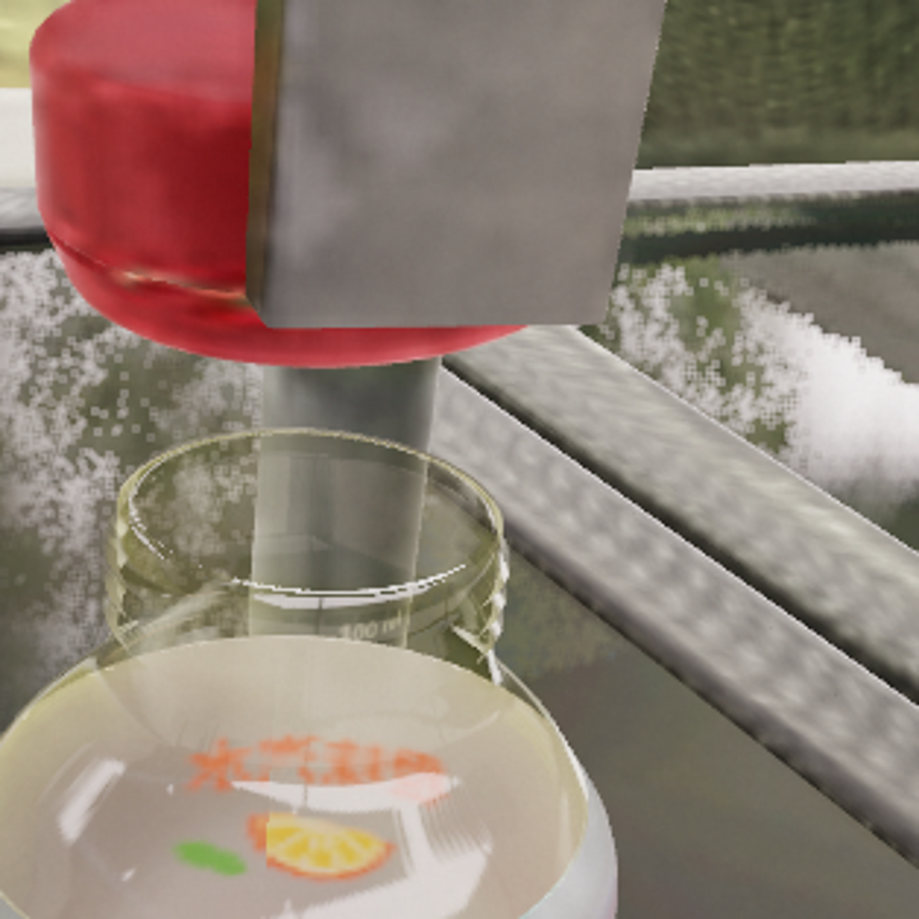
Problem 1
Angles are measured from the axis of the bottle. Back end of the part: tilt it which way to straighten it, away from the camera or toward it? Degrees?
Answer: Away from the camera, 4°
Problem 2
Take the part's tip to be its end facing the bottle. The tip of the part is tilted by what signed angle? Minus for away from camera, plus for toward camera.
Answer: -4°
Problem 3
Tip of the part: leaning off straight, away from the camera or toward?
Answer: Away
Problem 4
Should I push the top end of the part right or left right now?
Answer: Right
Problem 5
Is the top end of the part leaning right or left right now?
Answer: Left
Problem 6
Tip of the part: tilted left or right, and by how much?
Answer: Right by 8°
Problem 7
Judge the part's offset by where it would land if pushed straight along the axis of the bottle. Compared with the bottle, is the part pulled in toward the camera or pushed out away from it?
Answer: Pulled in
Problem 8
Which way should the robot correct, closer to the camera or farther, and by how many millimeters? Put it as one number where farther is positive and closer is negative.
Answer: +1.5 mm
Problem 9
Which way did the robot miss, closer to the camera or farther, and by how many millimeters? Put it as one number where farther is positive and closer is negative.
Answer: -1.5 mm
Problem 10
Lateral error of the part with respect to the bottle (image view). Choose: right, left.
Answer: Right
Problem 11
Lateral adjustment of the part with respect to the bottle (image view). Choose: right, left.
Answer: Left
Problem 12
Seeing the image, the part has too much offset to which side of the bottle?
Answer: The right
